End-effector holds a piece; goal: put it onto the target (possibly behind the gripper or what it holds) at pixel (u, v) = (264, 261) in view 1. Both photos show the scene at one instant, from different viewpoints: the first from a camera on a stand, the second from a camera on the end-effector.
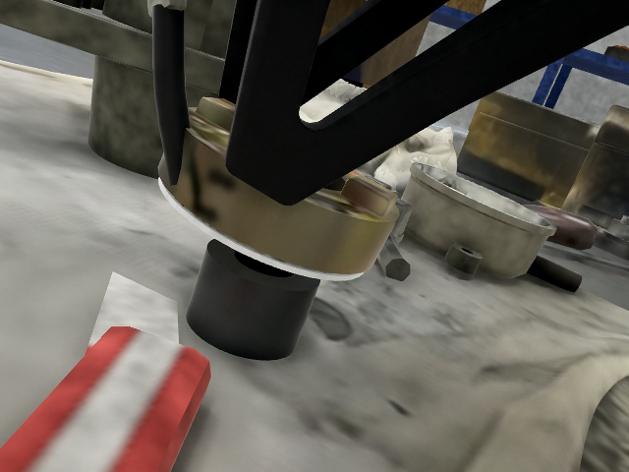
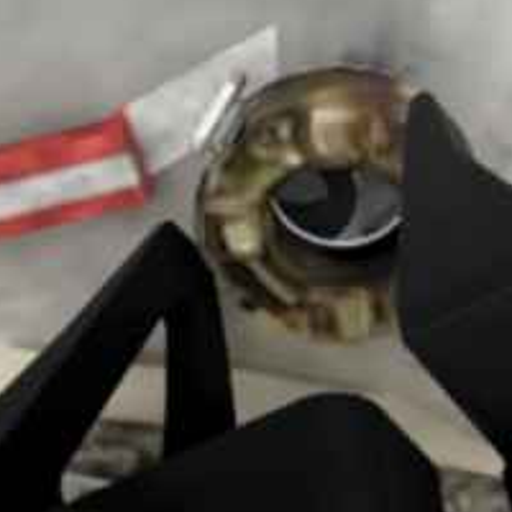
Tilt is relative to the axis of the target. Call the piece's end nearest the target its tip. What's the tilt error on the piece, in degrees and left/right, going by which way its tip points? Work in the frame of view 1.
6° left

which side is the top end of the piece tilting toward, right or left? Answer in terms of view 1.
right

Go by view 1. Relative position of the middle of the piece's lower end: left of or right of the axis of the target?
Left

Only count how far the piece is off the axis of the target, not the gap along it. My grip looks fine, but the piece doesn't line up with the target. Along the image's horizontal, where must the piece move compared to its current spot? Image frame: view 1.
To the right of it.

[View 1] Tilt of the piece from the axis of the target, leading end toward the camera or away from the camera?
Away

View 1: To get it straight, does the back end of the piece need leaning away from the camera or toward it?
Away from the camera

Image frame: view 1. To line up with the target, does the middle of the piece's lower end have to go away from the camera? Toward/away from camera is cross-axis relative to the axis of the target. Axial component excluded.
No
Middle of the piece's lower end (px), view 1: [266, 218]
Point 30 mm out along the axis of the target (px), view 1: [309, 132]
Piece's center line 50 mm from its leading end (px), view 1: [362, 11]
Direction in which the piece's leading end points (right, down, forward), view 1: [-0.43, 0.85, 0.31]
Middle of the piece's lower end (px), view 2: [341, 183]
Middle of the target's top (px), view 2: [294, 195]
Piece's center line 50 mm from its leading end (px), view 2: [334, 362]
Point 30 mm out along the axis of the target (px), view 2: [283, 273]
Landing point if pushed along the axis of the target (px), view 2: [341, 169]
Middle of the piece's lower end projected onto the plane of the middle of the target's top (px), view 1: [258, 242]

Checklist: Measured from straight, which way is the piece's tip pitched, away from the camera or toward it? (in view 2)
The tip is pitched 6° toward the camera.

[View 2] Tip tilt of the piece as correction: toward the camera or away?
As correction, the tip should be tilted 6° away from the camera.
